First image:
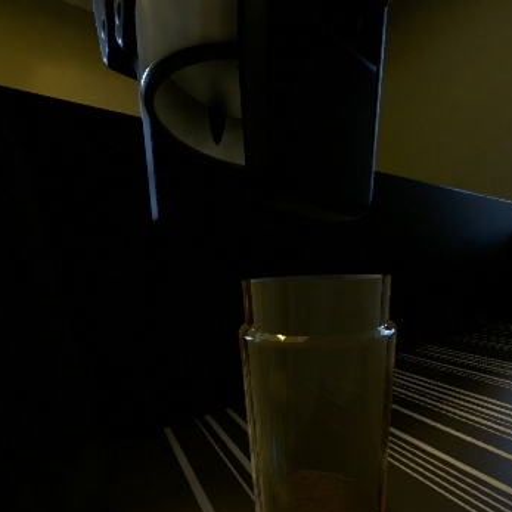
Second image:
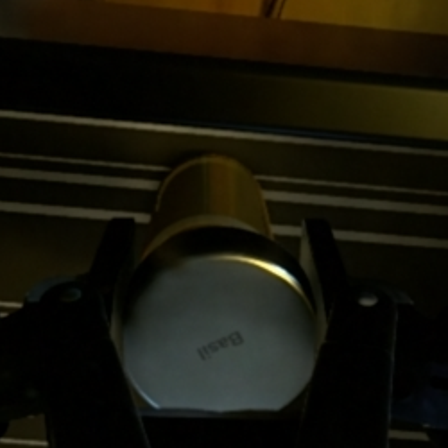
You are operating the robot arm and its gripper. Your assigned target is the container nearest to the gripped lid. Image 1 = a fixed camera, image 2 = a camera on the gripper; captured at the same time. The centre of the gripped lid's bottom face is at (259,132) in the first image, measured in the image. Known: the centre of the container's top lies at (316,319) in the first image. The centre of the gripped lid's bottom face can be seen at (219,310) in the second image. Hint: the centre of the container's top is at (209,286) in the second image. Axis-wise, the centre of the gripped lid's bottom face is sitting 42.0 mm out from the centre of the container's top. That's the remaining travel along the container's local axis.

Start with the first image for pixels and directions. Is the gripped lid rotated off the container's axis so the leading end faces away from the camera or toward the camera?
Toward
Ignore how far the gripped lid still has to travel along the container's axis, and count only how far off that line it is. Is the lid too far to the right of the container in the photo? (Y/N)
N
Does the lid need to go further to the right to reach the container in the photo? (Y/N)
Y
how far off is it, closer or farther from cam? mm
closer, 7 mm
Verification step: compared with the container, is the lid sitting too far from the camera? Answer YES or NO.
NO
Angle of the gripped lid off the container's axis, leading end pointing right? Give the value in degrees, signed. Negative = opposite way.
-4
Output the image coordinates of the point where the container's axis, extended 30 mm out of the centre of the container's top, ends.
(314,200)
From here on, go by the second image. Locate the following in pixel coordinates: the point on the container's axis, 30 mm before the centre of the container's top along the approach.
(209,338)
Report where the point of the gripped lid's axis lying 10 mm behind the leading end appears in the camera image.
(220,336)
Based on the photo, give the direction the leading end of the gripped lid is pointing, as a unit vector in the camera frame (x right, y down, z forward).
[-0.02, -0.30, 0.95]
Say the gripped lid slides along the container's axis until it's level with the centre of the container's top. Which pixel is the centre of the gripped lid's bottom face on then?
(217,242)
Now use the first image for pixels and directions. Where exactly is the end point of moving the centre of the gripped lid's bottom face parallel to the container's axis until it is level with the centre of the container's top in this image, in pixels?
(271,325)
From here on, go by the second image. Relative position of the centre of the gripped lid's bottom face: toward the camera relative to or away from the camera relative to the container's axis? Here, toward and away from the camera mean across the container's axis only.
Toward
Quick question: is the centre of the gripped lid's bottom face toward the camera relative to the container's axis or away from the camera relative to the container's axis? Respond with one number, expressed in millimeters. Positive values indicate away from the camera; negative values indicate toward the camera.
-14
